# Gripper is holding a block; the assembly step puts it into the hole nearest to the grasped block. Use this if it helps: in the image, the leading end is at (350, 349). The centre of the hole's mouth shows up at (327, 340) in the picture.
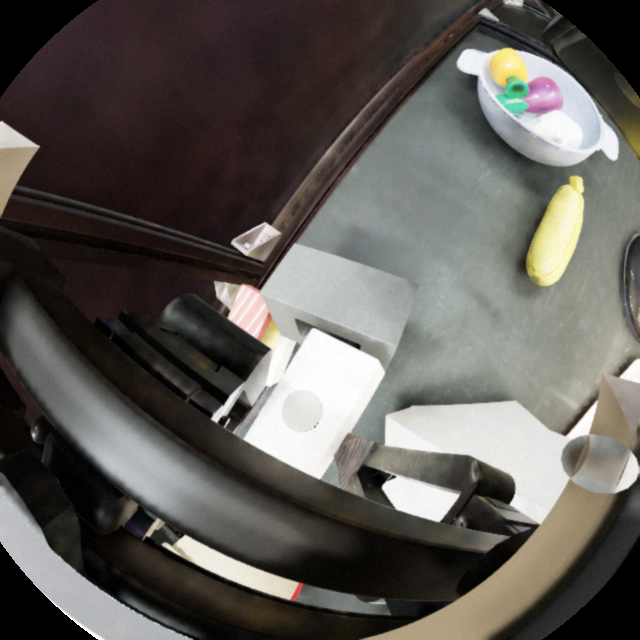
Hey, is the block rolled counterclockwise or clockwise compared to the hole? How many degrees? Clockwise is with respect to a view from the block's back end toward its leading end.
counterclockwise, 12.6°
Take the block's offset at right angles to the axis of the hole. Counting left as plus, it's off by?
-12.4 mm
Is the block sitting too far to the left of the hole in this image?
No
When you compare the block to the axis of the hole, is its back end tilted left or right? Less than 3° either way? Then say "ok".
left
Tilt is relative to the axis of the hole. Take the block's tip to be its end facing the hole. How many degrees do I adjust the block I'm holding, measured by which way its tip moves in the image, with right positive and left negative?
-4.3°
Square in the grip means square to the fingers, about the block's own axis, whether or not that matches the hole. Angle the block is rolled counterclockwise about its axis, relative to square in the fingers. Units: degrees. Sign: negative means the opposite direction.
+33.9
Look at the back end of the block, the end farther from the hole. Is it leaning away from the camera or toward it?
Away
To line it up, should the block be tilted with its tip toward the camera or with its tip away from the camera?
Tilt it 11.3° with its tip away from the camera.
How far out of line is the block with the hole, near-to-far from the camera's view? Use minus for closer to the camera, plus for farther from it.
-17.4 mm
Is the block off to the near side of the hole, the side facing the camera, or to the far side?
near
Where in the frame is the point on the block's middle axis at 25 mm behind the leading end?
(323, 395)
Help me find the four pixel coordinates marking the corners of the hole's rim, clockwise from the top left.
(293, 317), (360, 344), (358, 360), (300, 336)
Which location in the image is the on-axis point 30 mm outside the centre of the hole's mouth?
(302, 388)
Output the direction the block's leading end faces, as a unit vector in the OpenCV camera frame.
[0.52, -0.83, 0.20]
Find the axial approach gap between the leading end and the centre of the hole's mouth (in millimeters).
5.7 mm
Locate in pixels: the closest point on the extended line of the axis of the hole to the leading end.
(323, 348)
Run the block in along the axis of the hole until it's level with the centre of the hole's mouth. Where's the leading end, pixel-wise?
(354, 339)
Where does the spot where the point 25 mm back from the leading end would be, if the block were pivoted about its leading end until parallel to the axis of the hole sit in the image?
(327, 396)
